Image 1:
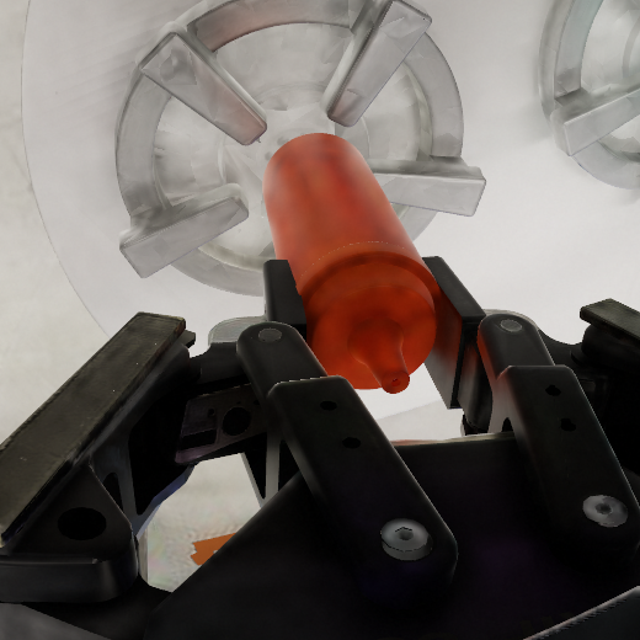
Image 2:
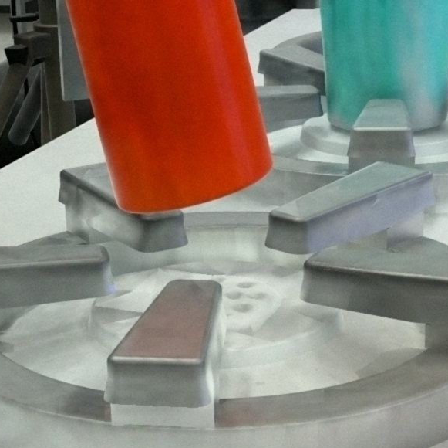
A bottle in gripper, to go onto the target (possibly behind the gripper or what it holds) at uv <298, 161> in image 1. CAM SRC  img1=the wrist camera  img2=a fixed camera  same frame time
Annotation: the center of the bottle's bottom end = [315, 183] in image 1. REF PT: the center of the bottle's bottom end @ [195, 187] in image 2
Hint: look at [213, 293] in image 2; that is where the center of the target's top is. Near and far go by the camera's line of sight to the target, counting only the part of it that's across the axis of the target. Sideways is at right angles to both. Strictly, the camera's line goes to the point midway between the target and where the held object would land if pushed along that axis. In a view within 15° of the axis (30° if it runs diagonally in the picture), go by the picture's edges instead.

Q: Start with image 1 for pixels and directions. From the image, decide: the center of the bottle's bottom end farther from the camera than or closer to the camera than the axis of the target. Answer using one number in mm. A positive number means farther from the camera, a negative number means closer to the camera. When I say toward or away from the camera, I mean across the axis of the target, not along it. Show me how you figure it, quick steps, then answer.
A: Image 1: leading end at [315, 183], target at [298, 161]
Image 2: leading end at [195, 187], target at [213, 293]
Let g be the gap along the axis, d the offset away from image 1's camera, and s the offset to the right in image 1
s ≈ 2.9 mm
In image 1 it looks 9.0 mm out along the axis: 0.52 g + 0.85 d - 0.01 s = 9.0
In image 2 it looks 23.5 mm out along the axis: 0.94 g - 0.08 d + 0.34 s = 23.5
Solving: g = 23.6 mm, d = -3.8 mm
Answer: -3.8
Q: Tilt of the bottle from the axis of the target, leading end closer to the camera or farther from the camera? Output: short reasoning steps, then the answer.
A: Leading end at [315, 183]
50 mm back along its center line: [341, 245]
If it were straight, that would be at [354, 277]
The difference has a component of 31.3 px closer to the camera
At about 2.81 px/mm, that's 31.3 / 2.81 = 11.1 mm
Its rear end leans asin(11.1 / 50) = 13° that way, so its leading end points farther from the camera
Answer: Farther
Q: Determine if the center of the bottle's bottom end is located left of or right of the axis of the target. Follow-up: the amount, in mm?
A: Right, 2.9 mm
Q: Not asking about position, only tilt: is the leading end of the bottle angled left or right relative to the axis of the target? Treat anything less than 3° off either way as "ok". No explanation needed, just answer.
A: ok
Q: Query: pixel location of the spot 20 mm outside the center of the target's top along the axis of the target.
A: [309, 190]
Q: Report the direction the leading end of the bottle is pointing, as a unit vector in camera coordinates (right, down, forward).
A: [-0.03, -0.38, 0.93]
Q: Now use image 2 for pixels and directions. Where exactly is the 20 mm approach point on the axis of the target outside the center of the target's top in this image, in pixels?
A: [210, 208]
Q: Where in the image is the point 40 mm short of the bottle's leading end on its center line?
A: [149, 11]
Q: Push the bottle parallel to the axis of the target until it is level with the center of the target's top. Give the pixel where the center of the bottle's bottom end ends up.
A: [199, 288]
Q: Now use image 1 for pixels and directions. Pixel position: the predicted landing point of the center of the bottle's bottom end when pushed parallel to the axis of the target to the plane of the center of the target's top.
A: [301, 149]
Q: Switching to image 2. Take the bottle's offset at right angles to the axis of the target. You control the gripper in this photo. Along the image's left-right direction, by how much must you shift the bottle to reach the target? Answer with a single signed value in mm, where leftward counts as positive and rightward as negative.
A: -3.2 mm
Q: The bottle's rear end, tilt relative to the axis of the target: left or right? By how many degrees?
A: Left, 13°
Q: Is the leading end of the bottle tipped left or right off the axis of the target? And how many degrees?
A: Right, 13°
